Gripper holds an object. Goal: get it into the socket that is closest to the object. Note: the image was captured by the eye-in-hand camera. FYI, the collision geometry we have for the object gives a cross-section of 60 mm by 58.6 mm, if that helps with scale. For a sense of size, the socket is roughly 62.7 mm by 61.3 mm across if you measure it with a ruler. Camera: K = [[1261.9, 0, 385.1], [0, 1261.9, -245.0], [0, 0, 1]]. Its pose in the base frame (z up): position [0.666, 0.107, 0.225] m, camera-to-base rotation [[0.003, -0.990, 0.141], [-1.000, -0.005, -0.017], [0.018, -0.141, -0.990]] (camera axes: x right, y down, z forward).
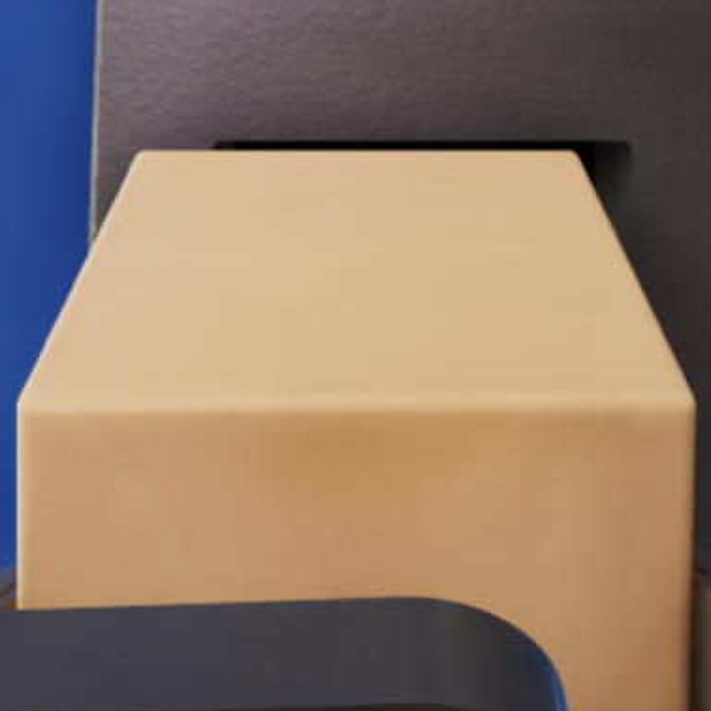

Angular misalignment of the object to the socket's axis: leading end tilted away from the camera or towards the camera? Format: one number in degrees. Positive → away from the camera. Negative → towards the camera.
-10.7
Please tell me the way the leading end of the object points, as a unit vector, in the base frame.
[0.19, 0.00, -0.98]
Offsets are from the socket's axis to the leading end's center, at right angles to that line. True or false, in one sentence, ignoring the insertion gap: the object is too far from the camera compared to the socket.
False, it is not too far from the camera.
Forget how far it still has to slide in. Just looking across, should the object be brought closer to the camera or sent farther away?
farther away
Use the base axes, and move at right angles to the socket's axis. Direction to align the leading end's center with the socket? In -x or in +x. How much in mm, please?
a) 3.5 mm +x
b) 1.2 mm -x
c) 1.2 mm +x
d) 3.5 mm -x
d
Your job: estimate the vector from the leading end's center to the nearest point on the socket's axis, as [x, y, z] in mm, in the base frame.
[-3.5, -9.5, 0.0]
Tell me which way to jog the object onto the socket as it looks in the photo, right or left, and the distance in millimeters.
Right, 9.2 millimeters
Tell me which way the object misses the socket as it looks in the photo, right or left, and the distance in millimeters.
Left, 9.2 millimeters
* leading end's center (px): [356, 368]
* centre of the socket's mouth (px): [423, 367]
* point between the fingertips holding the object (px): [343, 568]
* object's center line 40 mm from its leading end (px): [356, 575]
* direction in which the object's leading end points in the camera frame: [-0.02, -0.05, 1.00]
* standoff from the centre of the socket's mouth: 11.0 mm
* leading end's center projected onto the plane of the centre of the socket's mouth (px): [356, 342]
